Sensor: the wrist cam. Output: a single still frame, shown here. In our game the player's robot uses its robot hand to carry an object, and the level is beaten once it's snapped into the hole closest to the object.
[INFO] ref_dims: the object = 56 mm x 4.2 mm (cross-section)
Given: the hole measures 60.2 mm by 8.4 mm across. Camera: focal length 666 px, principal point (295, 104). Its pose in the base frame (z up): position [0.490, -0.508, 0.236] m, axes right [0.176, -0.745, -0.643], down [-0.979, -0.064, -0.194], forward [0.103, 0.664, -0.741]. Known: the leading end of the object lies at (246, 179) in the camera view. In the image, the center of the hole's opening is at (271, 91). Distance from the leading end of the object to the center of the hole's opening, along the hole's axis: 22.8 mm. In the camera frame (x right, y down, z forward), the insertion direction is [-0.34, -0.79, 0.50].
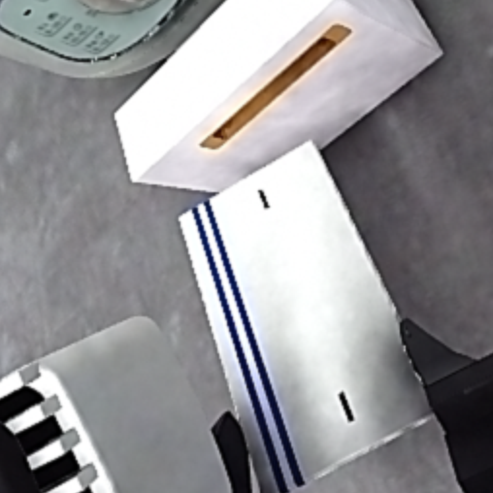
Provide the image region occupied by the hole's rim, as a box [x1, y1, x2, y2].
[210, 36, 338, 139]
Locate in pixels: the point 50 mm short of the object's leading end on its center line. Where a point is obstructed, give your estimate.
(294, 305)
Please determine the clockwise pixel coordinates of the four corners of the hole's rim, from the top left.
(210, 136), (323, 36), (338, 42), (226, 139)
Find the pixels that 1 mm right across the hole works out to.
2.8
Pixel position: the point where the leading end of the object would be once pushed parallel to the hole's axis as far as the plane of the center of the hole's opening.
(227, 128)
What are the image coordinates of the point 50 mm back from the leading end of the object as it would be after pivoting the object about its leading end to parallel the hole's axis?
(293, 312)
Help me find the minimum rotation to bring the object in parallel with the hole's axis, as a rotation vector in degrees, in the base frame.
[3, -4, -5]
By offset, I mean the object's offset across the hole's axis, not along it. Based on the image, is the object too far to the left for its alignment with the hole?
Yes
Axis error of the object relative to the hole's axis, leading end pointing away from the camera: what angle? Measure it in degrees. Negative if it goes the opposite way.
7
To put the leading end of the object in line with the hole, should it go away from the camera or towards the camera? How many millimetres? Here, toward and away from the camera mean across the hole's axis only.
towards, 13 mm
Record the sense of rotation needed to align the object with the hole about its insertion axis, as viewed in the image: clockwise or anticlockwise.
anticlockwise
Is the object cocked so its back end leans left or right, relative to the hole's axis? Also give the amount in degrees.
right, 1°
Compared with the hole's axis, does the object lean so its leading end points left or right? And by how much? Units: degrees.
left, 1°
